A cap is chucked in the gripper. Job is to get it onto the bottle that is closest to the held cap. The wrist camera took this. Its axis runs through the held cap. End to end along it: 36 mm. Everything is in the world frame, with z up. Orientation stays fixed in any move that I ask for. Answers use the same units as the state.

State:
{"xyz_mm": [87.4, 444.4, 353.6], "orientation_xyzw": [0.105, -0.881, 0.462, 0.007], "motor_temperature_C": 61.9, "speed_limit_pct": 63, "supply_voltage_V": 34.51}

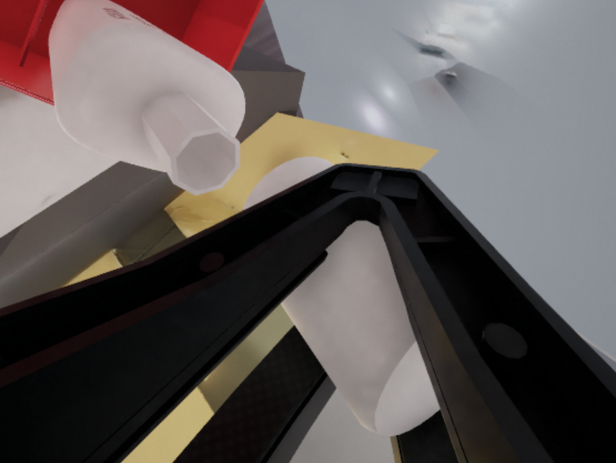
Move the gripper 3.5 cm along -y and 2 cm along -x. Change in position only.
[-20.0, -35.0, 0.0]
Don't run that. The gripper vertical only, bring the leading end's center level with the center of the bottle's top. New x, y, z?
[87.4, 444.4, 322.8]
